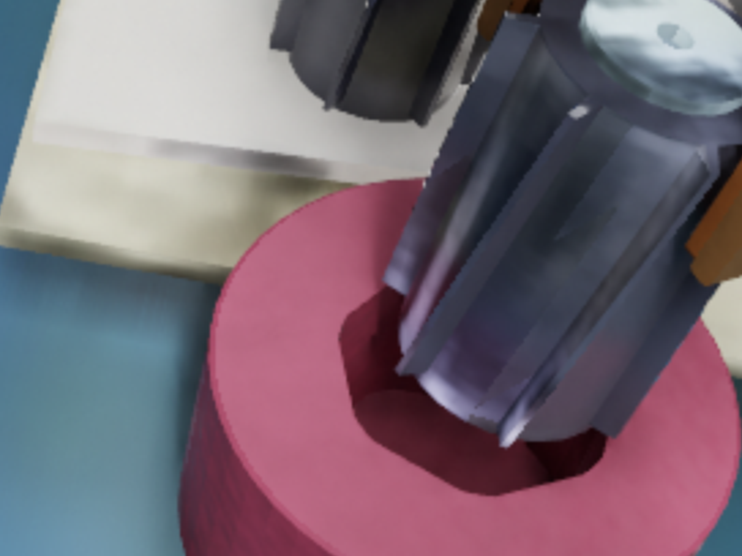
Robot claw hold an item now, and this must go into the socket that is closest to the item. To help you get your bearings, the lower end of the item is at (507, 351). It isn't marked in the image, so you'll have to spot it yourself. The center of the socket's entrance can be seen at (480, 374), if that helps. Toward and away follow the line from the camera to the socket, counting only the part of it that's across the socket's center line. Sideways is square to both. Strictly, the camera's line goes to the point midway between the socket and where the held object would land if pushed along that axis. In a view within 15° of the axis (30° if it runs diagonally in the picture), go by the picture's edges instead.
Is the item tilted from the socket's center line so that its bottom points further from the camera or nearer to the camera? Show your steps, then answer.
Bottom at (507, 351)
50 mm back along its center line: (620, 138)
If it were straight, that would be at (591, 147)
The difference has a component of 21.3 px further from the camera
At about 4.37 px/mm, that's 21.3 / 4.37 = 4.9 mm
Its rear end leans asin(4.9 / 50) = 6° that way, so its bottom points nearer to the camera
Final answer: Nearer
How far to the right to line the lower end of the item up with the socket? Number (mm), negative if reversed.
-2.8
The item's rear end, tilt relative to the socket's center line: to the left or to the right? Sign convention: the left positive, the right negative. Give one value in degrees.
-4
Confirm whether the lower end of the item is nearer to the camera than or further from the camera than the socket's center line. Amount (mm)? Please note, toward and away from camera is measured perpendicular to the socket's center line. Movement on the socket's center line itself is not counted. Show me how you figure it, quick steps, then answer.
Bottom at (507, 351), socket at (480, 374)
Gap along the axis ≈ 2.5 mm
Pushed straight in, it lands at (503, 360)
Its miss has a component of 21.4 px further from the camera
Scale that way ≈ 4.33 px/mm
Offset = 21.4 / 4.33 = 4.9 mm
Final answer: 4.9 mm further
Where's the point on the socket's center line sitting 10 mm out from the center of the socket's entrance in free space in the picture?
(494, 338)
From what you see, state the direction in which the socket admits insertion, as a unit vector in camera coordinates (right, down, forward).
[-0.18, 0.59, 0.78]
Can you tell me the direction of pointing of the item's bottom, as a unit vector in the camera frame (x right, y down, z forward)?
[-0.28, 0.63, 0.72]
